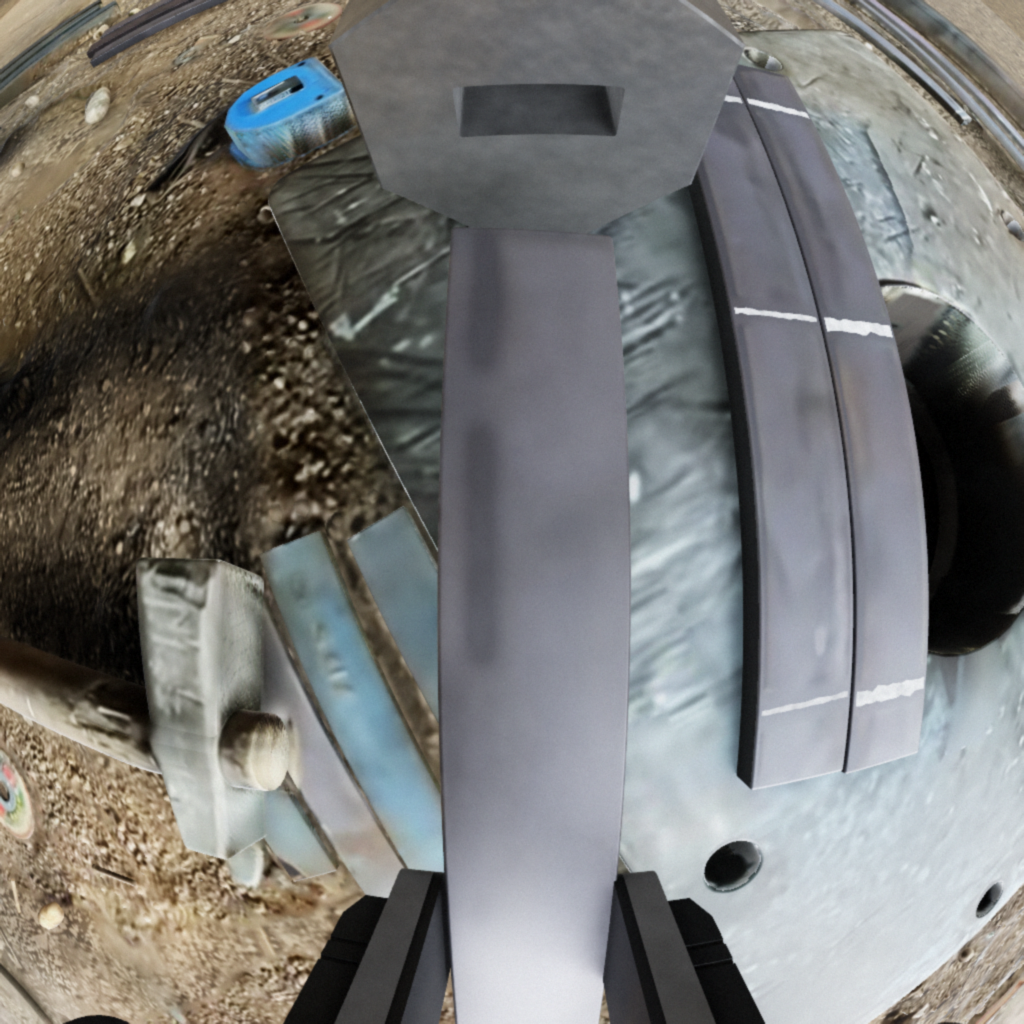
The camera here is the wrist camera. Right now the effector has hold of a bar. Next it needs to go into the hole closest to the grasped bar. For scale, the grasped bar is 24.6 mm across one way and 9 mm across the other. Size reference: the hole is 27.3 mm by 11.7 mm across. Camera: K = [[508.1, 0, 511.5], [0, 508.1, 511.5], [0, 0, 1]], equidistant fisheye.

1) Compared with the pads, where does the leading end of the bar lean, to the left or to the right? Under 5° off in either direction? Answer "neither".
neither
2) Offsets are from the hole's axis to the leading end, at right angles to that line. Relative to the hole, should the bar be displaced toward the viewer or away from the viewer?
Toward the viewer
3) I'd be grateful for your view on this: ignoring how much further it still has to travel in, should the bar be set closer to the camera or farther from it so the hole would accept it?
closer
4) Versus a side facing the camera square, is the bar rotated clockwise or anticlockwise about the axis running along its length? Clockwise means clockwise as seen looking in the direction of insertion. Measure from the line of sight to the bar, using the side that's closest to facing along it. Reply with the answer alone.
clockwise
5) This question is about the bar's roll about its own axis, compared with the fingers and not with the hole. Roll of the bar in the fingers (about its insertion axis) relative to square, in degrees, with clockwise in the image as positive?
6°
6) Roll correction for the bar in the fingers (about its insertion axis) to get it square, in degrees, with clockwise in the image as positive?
-6°
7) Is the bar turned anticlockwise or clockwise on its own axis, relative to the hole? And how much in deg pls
clockwise, 5°
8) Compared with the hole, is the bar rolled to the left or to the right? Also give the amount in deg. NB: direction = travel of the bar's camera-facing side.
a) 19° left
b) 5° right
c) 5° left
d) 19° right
b
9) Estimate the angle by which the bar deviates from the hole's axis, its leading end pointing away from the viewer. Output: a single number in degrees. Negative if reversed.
0
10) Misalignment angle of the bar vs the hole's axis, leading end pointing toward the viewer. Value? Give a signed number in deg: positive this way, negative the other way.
0
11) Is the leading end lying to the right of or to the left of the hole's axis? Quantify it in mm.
left, 2.7 mm
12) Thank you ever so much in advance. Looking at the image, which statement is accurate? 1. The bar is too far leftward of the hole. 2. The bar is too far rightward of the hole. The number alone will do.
1
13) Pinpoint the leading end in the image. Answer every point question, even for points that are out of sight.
(530, 244)
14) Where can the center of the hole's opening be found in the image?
(538, 110)
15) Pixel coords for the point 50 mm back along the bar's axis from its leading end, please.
(532, 569)
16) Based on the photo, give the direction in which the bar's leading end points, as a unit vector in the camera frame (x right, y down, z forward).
[0.00, -0.99, 0.11]
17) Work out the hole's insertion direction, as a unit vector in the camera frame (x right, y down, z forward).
[-0.02, -0.99, 0.12]
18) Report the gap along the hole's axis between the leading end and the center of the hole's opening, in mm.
22.7 mm
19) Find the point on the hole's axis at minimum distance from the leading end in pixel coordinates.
(546, 204)
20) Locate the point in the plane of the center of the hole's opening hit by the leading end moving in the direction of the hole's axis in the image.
(526, 151)
